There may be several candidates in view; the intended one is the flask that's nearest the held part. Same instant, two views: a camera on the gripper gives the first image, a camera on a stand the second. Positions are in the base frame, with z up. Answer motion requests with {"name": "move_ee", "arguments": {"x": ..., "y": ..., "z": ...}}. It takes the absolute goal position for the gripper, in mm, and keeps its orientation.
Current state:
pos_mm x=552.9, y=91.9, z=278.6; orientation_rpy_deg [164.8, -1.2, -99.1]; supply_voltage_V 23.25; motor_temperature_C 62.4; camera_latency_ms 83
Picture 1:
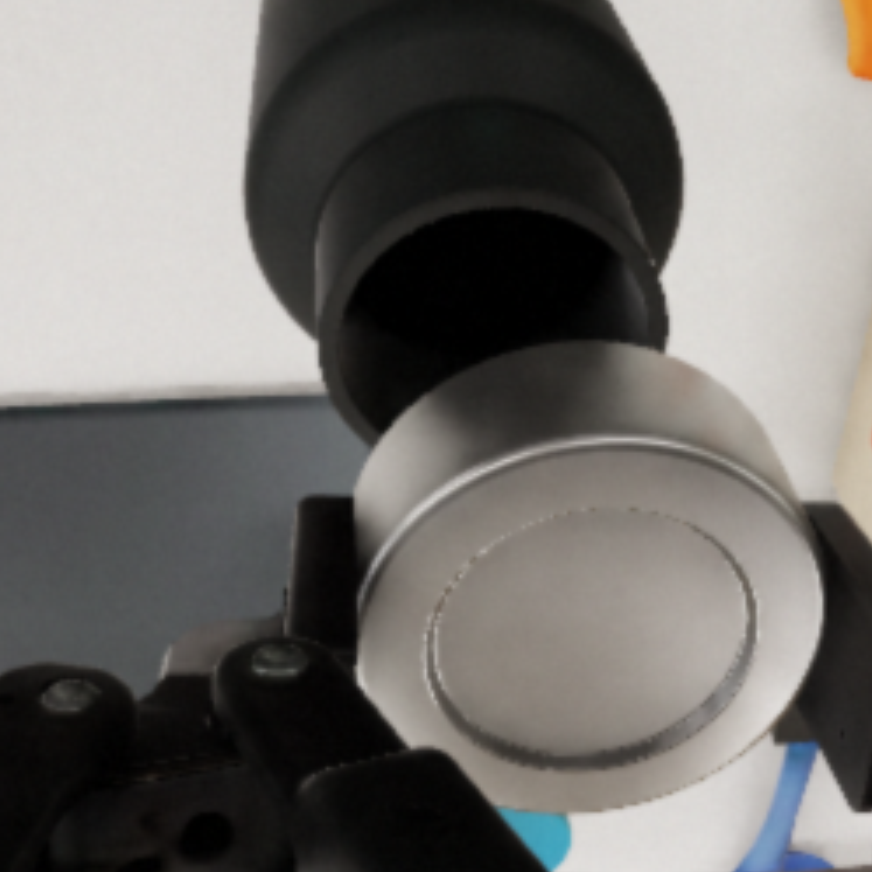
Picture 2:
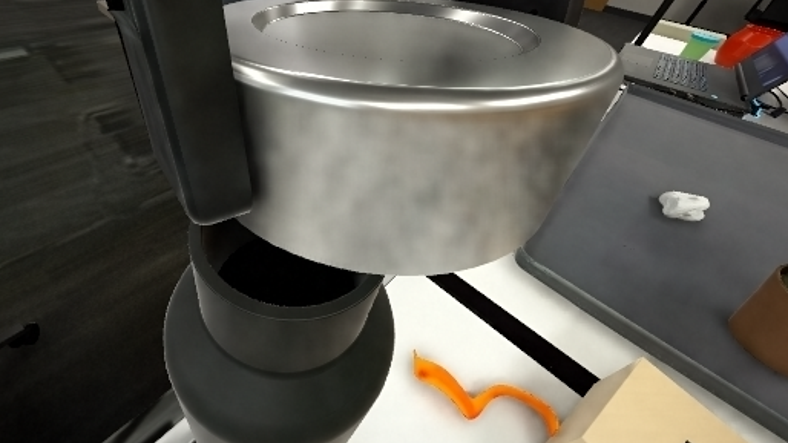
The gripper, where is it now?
x=552.9, y=91.9, z=278.6
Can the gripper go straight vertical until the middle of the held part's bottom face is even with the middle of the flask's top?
{"name": "move_ee", "arguments": {"x": 552.9, "y": 91.9, "z": 251.4}}
